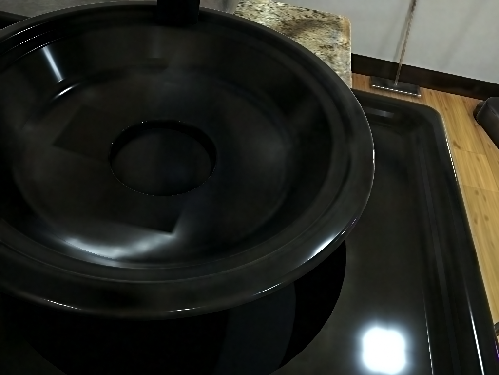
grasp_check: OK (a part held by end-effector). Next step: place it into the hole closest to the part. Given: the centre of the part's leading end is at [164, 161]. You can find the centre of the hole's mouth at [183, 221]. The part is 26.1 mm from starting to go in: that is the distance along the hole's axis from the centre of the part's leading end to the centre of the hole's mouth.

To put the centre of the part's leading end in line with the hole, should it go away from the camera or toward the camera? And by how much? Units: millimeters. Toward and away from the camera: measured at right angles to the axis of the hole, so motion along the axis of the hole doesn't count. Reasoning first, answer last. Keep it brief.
Bottom at [164, 161], hole at [183, 221]
Gap along the axis ≈ 26.1 mm
Pushed straight in, it lands at [165, 197]
Its miss has a component of 23.7 px away from the camera
Scale that way ≈ 1.5 px/mm
Offset = 23.7 / 1.5 = 15.8 mm
=> toward, 15.8 mm
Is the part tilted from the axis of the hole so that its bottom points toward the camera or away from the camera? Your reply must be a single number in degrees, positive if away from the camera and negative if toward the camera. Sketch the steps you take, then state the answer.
If it were straight, the part would be seen about 46° from end-on
It's seen about 45° from end-on
Its rear end leans 46 - 45 = 1° toward the camera, so its bottom points away from the camera
=> 1
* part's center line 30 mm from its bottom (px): [163, 111]
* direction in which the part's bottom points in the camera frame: [-0.15, 0.66, 0.73]
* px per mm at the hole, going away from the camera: 1.6
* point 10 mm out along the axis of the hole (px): [183, 208]
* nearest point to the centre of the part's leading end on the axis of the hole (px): [184, 185]
